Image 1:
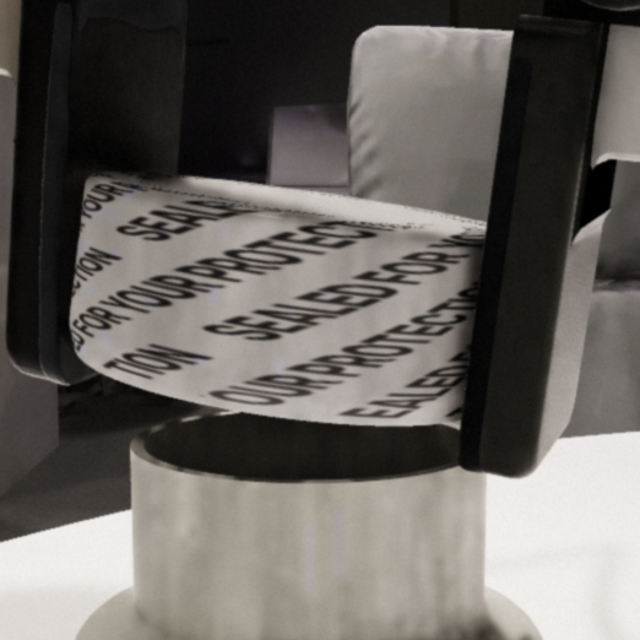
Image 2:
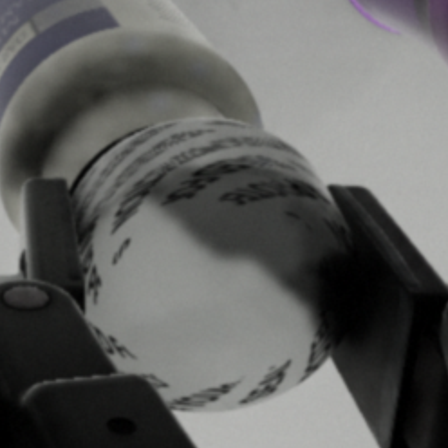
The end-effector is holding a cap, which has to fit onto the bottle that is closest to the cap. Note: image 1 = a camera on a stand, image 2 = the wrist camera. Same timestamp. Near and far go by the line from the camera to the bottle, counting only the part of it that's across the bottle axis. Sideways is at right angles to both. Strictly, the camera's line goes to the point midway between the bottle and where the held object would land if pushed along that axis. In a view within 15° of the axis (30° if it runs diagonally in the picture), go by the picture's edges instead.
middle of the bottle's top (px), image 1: (309, 440)
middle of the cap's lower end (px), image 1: (281, 374)
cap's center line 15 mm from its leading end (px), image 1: (303, 214)
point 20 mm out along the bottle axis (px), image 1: (309, 227)
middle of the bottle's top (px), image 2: (167, 223)
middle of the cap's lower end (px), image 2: (194, 235)
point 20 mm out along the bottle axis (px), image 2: (207, 292)
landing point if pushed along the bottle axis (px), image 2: (181, 214)
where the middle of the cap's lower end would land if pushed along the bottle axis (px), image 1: (282, 441)
